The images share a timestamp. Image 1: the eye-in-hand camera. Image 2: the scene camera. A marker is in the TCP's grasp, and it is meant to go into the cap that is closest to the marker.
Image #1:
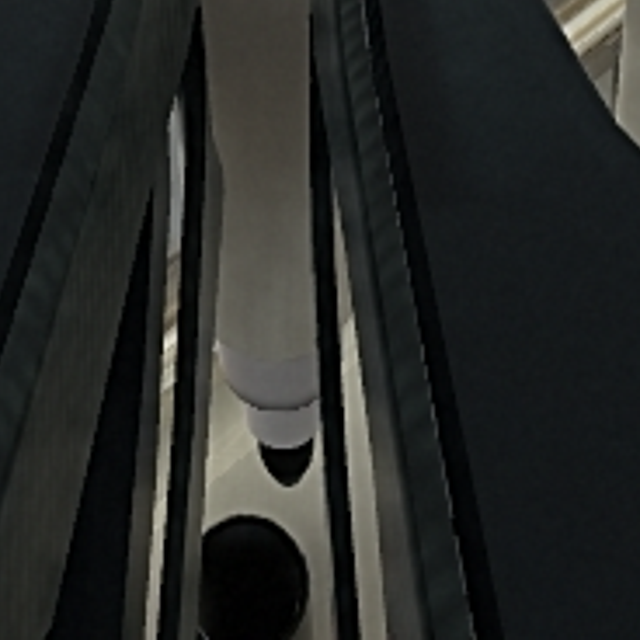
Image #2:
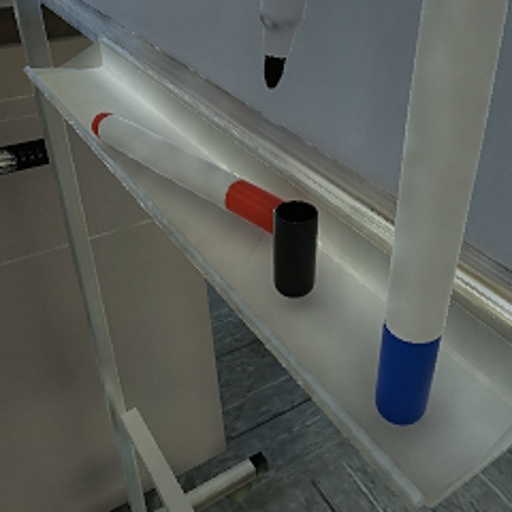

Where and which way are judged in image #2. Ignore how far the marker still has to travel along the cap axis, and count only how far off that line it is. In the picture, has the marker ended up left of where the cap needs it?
Yes

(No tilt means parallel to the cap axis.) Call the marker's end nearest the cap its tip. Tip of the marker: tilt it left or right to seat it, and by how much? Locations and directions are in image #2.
Right by 10°

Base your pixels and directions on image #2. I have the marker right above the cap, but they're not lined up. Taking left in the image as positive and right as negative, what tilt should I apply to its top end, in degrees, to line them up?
10°

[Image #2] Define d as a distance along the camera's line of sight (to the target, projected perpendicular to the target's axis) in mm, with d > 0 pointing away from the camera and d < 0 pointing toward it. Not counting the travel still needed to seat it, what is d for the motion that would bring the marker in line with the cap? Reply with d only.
4

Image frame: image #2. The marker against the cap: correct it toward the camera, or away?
away

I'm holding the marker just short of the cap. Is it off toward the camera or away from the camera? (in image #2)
It's off toward the camera.
